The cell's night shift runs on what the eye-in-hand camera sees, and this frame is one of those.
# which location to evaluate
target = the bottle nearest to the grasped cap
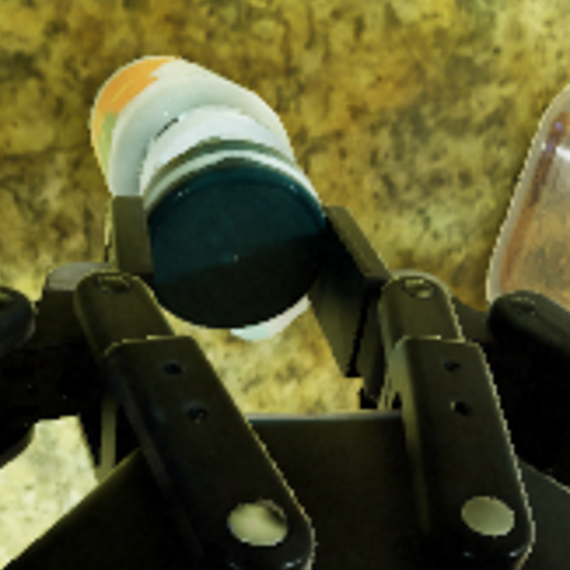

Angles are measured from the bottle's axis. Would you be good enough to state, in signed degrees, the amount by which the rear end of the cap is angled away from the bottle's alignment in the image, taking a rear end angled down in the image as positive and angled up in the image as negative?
+15°
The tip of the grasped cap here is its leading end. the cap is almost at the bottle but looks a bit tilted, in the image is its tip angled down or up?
its tip is angled up.
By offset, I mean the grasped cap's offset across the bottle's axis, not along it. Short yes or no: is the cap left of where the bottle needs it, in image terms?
Yes
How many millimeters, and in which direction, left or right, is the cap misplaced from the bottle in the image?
4 mm, left
